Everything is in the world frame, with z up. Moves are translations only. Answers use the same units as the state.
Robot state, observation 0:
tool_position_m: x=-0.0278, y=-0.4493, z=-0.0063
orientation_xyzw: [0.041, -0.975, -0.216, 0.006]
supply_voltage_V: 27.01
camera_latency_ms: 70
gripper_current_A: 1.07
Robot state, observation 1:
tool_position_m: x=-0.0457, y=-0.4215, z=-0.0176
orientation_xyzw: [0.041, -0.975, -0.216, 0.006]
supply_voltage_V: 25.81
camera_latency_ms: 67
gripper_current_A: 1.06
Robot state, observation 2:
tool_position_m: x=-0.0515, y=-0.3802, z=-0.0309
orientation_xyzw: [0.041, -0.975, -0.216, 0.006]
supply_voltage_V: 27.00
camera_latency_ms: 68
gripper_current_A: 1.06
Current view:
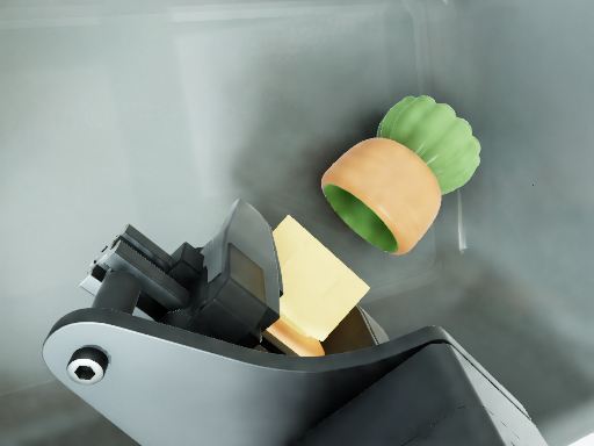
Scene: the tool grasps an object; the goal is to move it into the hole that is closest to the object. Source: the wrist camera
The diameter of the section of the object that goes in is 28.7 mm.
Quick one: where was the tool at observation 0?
x=-0.0278, y=-0.4493, z=-0.0063

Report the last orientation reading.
[0.041, -0.975, -0.216, 0.006]

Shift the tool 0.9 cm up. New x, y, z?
x=-0.0515, y=-0.3802, z=-0.0219
